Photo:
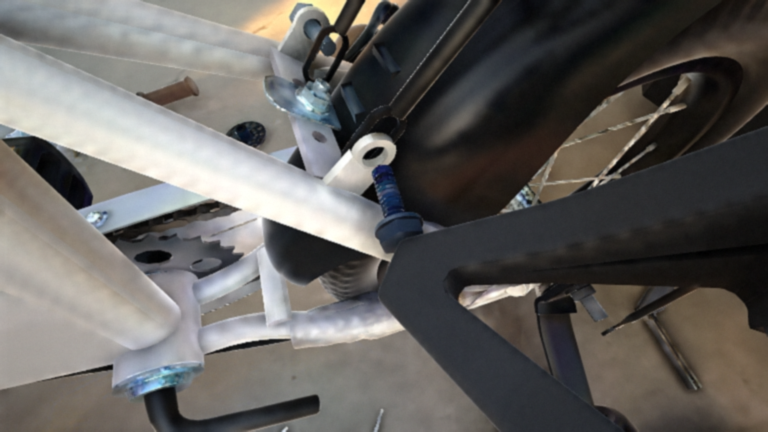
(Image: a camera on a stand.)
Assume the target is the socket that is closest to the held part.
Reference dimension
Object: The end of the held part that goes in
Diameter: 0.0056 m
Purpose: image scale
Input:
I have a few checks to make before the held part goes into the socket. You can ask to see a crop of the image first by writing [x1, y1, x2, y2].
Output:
[320, 110, 450, 240]
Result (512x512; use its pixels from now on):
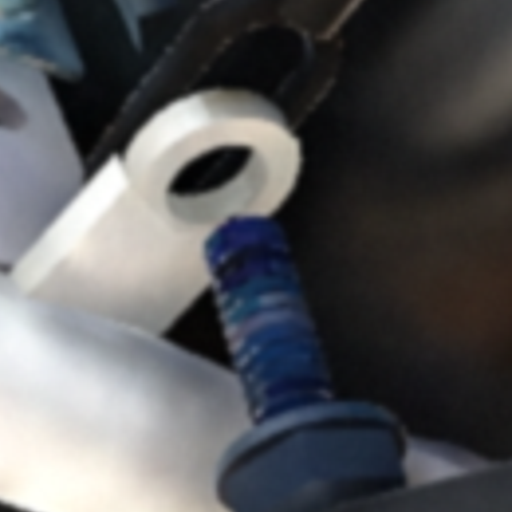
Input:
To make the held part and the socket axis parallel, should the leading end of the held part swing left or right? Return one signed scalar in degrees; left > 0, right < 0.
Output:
8
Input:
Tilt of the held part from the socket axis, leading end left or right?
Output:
right
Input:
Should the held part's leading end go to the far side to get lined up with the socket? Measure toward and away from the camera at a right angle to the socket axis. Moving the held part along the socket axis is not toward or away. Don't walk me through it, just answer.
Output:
no
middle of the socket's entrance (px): (218, 185)
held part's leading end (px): (244, 244)
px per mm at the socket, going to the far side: 9.7
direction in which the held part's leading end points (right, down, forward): [-0.23, -0.83, 0.51]
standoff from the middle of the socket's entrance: 0.0037 m
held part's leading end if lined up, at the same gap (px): (238, 224)
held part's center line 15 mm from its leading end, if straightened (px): (331, 419)
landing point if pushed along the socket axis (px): (224, 206)
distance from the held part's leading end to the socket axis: 0.0022 m
